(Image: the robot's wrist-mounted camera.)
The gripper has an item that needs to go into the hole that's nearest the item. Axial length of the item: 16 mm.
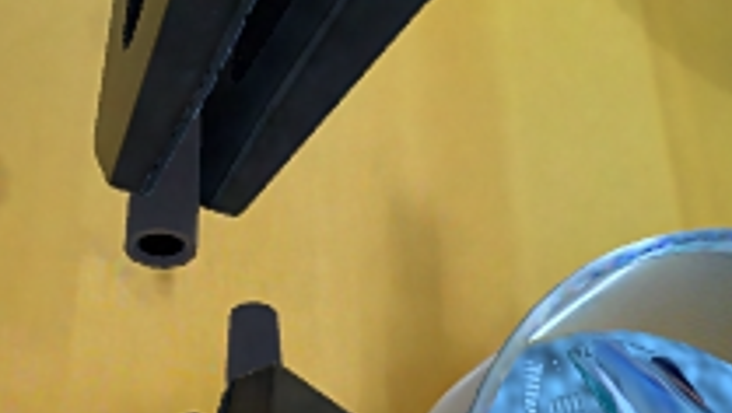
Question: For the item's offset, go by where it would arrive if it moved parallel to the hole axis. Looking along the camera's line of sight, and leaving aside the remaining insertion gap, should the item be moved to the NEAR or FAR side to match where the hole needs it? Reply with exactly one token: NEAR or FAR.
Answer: FAR
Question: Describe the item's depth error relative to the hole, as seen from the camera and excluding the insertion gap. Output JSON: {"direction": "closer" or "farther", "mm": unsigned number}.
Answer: {"direction": "closer", "mm": 15}
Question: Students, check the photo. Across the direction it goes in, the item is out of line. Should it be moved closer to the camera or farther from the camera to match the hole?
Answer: Farther
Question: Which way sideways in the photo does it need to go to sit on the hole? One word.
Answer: left
